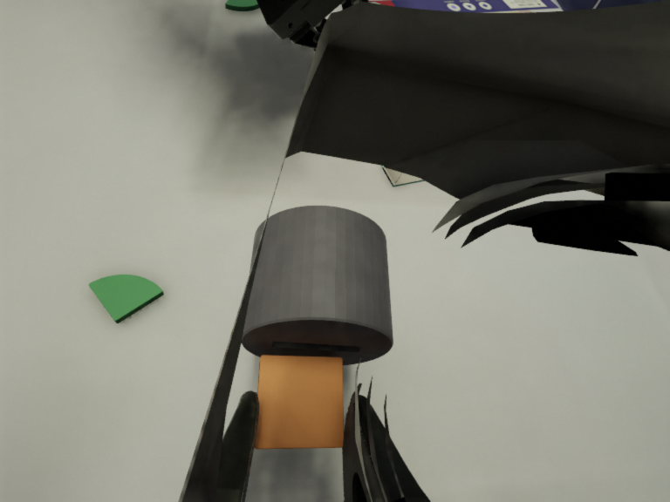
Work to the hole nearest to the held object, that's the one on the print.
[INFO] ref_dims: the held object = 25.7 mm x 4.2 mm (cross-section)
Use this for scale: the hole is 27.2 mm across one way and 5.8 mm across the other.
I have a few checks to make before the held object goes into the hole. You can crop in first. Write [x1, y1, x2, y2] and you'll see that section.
[230, 250, 450, 470]
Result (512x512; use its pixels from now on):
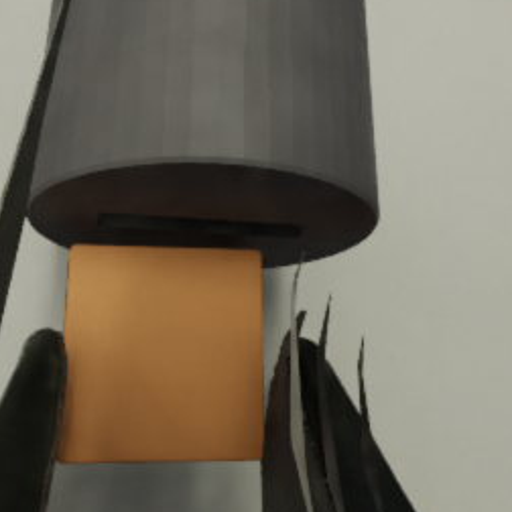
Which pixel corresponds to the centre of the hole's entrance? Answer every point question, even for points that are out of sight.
(202, 225)
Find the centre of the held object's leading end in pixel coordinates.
(166, 249)
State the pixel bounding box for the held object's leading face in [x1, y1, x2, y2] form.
[68, 243, 262, 254]
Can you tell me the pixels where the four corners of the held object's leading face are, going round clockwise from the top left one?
(70, 243), (262, 249), (255, 254), (68, 249)
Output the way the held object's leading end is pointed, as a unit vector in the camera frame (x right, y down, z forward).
[-0.01, -0.91, 0.42]
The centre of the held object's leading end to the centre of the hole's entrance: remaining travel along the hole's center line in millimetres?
2 mm
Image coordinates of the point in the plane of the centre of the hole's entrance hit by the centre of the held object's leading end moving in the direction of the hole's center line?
(166, 236)
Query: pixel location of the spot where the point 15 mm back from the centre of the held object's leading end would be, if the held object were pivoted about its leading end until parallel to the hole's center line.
(159, 367)
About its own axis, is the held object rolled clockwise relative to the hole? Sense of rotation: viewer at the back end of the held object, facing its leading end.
yes
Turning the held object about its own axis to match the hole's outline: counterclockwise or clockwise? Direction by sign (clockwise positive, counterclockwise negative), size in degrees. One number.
-3
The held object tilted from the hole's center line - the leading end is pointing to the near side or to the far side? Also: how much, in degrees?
near side, 6 deg
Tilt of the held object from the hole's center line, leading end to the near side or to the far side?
near side
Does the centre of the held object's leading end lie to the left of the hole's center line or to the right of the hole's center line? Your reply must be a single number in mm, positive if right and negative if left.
-5
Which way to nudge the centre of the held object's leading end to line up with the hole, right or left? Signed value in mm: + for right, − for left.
5
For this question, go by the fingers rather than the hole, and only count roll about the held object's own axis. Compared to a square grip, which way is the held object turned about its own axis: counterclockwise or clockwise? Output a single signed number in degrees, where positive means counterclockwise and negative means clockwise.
-2
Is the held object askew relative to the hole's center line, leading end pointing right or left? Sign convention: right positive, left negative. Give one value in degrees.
-1
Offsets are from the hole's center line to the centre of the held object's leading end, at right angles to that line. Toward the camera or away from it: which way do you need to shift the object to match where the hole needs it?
Toward
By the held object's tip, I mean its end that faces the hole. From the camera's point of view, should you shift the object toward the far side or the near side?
The near side
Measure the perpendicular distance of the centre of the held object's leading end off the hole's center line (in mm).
7 mm
